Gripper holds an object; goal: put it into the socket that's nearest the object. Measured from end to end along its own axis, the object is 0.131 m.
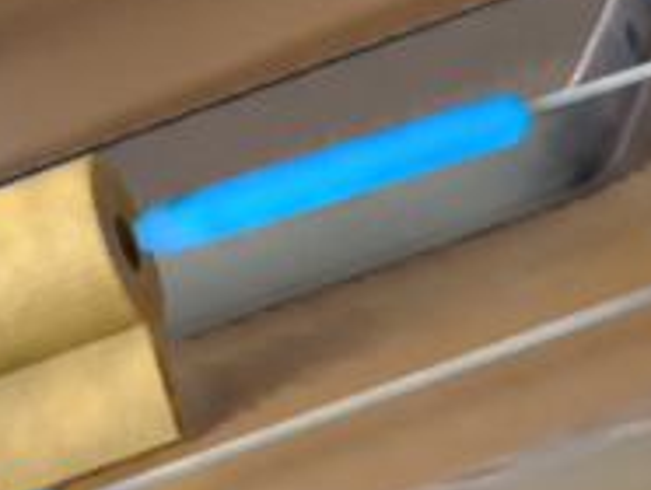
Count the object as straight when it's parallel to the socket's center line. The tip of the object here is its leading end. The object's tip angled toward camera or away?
toward
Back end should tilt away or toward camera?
toward
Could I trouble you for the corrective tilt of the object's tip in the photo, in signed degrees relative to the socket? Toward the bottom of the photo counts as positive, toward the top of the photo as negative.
+2°
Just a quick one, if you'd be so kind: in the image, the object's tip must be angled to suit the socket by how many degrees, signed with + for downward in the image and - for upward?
+2°
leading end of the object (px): (136, 236)
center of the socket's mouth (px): (127, 242)
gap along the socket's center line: 0.7 mm
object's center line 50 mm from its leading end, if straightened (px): (558, 80)
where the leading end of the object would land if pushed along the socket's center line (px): (130, 238)
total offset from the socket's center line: 1.9 mm
